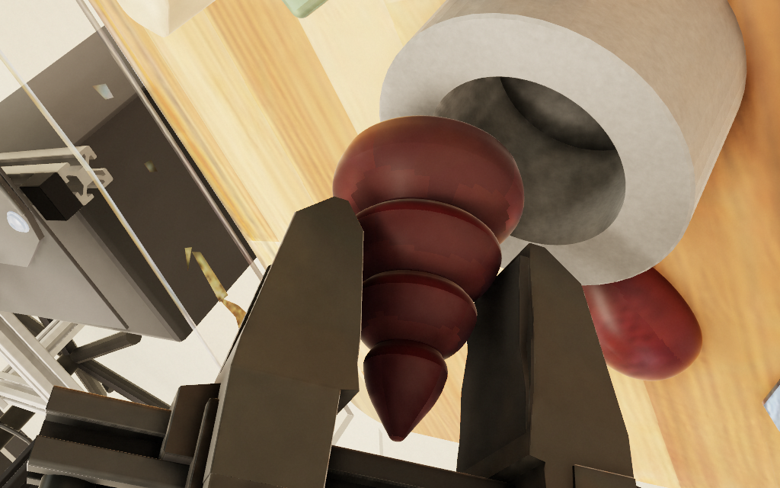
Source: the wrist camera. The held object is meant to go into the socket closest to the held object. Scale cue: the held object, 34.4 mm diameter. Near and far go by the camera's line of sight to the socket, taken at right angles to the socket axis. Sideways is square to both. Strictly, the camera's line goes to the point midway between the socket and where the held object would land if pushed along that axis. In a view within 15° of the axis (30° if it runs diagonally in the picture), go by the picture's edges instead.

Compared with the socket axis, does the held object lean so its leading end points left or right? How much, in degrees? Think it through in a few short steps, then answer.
Leading end at x=431, y=163
50 mm back along its center line: x=398, y=424
If it were straight, that would be at x=277, y=366
The difference has a component of 133.3 px right
At about 6.62 px/mm, that's 133.3 / 6.62 = 20.1 mm
Its rear end leans asin(20.1 / 50) = 24° that way, so its leading end points left
So: Left, 24 degrees
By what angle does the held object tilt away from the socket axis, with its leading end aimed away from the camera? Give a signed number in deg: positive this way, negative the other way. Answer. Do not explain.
-2
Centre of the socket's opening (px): x=522, y=166
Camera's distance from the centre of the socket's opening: 15.2 cm
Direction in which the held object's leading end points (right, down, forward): [0.13, -0.85, 0.51]
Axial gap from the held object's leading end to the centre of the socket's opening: 8.6 mm
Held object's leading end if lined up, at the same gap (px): x=503, y=196
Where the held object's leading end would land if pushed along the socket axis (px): x=452, y=135
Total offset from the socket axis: 14.6 mm
